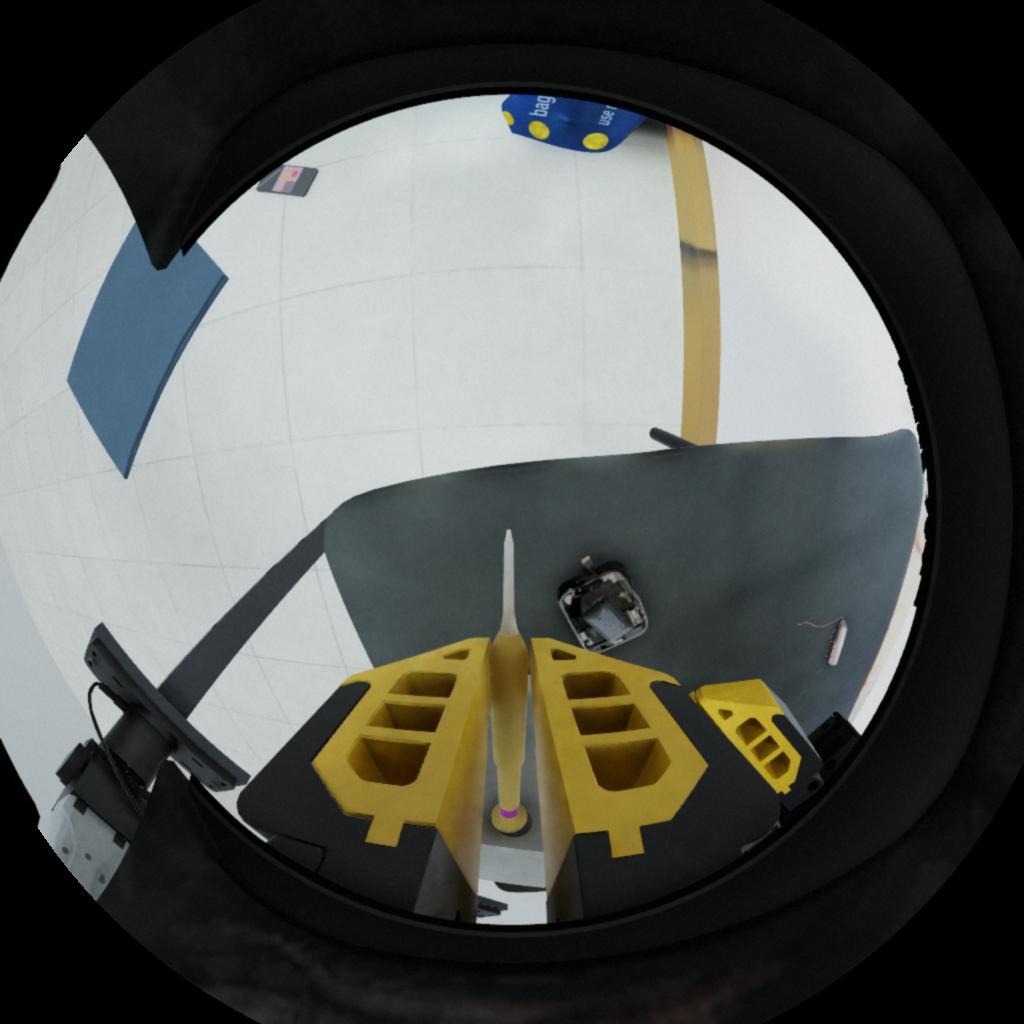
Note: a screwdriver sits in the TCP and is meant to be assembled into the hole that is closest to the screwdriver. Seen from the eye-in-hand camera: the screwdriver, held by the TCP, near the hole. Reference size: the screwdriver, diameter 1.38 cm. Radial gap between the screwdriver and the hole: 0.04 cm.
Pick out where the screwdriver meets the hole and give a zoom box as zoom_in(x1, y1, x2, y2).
zoom_in(480, 760, 580, 860)
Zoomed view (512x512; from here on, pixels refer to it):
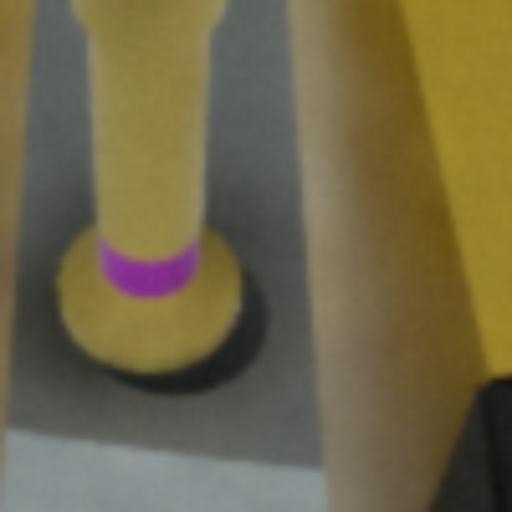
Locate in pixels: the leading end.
(149, 302)
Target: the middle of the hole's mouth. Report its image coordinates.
(174, 317)
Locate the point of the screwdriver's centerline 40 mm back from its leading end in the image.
(148, 63)
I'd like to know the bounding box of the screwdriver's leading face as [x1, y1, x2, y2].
[59, 229, 239, 377]
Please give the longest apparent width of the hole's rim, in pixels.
189 px
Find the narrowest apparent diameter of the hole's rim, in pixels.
154 px
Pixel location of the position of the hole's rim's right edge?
(269, 314)
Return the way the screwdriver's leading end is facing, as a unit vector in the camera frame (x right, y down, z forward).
[0.00, 0.93, 0.36]
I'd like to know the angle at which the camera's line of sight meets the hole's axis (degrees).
25 degrees
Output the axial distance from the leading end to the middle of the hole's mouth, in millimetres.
3 mm
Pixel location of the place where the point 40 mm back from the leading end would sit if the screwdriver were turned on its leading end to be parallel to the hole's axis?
(141, 54)
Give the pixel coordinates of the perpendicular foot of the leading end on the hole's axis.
(174, 303)
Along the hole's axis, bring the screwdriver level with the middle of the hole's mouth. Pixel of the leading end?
(150, 316)
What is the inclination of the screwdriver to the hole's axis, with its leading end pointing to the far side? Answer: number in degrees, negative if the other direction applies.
1
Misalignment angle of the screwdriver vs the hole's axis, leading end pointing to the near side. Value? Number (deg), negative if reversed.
-1
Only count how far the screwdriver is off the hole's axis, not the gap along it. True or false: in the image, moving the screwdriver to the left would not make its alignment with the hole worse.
False
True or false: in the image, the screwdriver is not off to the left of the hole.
False
